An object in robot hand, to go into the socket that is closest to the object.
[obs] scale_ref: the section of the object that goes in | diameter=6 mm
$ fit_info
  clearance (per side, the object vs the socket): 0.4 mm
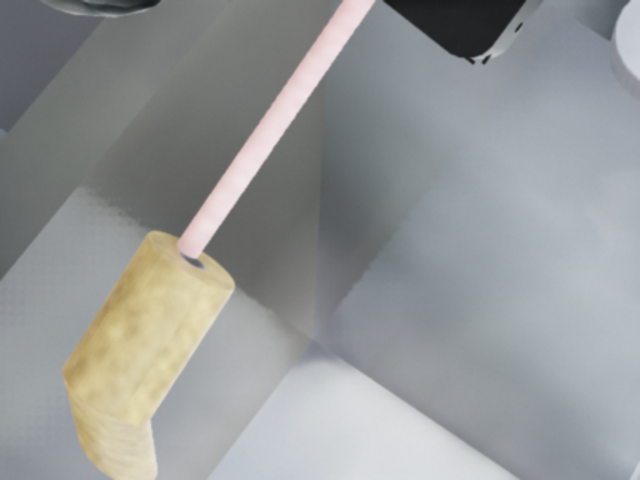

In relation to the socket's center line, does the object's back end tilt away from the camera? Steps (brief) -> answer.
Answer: Leading end at [186, 250]
50 mm back along its center line: [303, 81]
If it were straight, that would be at [299, 74]
The difference has a component of 3.4 px toward the camera
At about 0.74 px/mm, that's 3.4 / 0.74 = 4.6 mm
Its back end leans asin(4.6 / 50) = 5° that way, so its leading end points away from the camera
Answer: No
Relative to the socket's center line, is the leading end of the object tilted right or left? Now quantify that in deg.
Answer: Left, 2 degrees
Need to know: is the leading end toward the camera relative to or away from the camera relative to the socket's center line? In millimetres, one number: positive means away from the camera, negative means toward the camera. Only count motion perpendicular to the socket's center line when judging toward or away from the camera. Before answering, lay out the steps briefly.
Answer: Leading end at [186, 250], socket at [191, 260]
Gap along the axis ≈ 0.6 mm
Pushed straight in, it lands at [185, 253]
Its miss has a component of 2.7 px away from the camera
Scale that way ≈ 1.11 px/mm
Offset = 2.7 / 1.11 = 2.4 mm
Answer: 2.4
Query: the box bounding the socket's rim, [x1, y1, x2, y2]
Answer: [179, 251, 204, 268]
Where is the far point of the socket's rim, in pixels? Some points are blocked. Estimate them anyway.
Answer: [193, 257]
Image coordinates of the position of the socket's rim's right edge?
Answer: [203, 267]
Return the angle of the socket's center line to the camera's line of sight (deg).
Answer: 75 degrees
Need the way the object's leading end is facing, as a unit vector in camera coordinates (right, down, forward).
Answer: [-0.55, 0.77, 0.31]
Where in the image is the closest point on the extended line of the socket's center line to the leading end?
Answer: [193, 257]
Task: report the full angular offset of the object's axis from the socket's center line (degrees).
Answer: 6 degrees
